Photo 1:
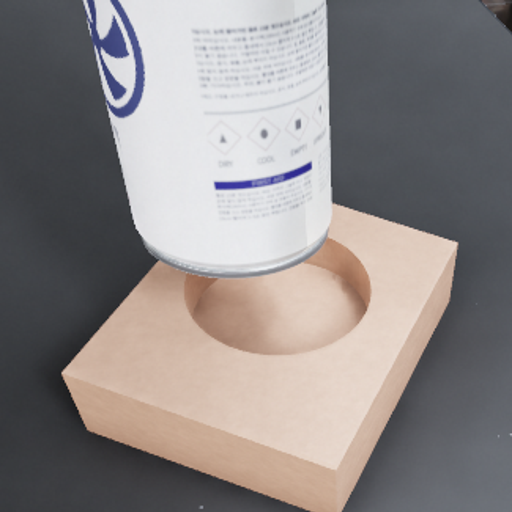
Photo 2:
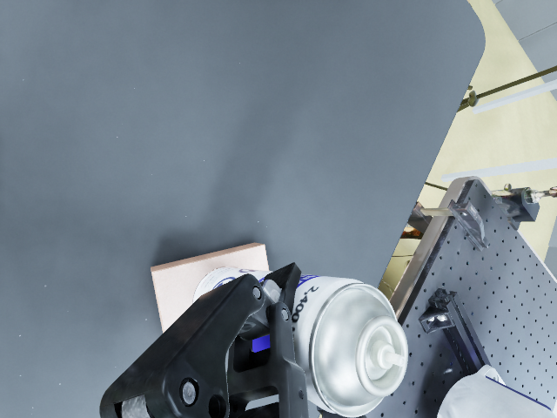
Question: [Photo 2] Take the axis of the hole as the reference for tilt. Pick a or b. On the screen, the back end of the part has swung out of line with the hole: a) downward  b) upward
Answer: b

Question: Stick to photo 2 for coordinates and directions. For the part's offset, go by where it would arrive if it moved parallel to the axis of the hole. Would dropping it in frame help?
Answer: Yes

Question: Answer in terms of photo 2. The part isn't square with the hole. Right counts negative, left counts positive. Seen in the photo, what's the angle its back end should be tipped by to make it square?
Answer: 7°

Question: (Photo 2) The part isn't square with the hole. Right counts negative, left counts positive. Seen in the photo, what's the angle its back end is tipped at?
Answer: -7°

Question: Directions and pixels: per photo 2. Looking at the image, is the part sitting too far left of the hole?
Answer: Yes
